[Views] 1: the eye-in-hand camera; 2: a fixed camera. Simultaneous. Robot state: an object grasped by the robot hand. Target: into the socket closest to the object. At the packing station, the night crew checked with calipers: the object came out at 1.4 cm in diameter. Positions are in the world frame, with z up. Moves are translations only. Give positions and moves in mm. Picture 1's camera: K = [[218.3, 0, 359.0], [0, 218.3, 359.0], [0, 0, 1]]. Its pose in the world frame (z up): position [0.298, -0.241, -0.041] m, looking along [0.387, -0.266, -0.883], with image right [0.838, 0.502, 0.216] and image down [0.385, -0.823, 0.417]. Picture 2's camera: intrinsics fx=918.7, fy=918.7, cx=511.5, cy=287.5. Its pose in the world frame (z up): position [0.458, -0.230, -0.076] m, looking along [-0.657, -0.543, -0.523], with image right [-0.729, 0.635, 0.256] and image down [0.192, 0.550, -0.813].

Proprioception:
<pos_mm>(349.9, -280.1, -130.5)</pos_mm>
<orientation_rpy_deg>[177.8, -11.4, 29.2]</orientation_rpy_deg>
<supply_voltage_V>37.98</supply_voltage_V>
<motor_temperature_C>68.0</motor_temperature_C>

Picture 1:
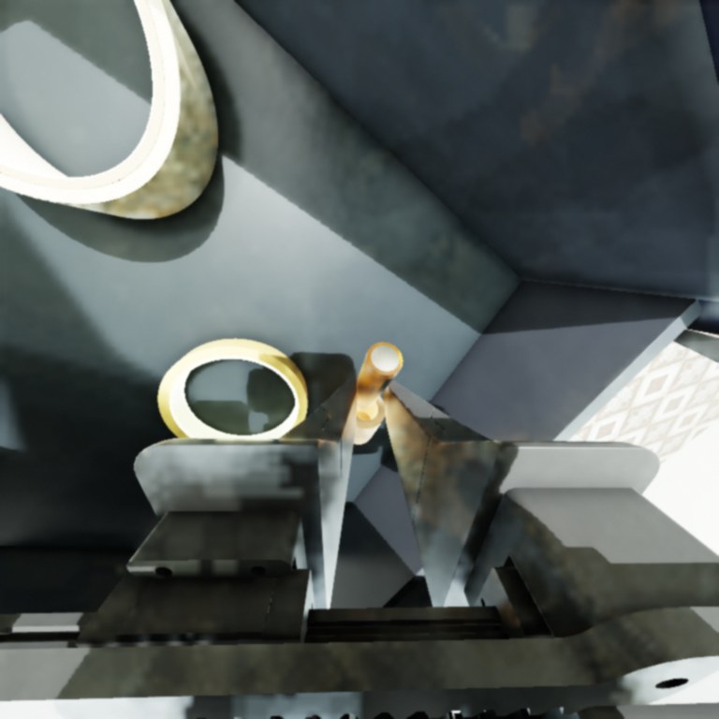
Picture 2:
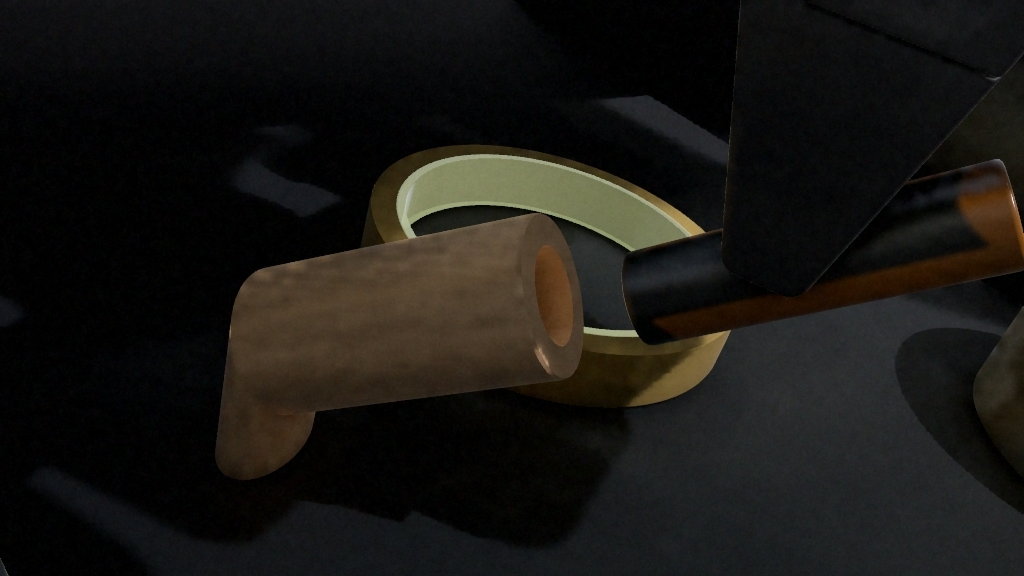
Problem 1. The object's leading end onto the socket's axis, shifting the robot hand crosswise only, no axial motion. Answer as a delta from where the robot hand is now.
(2.8, -0.7, 3.1)
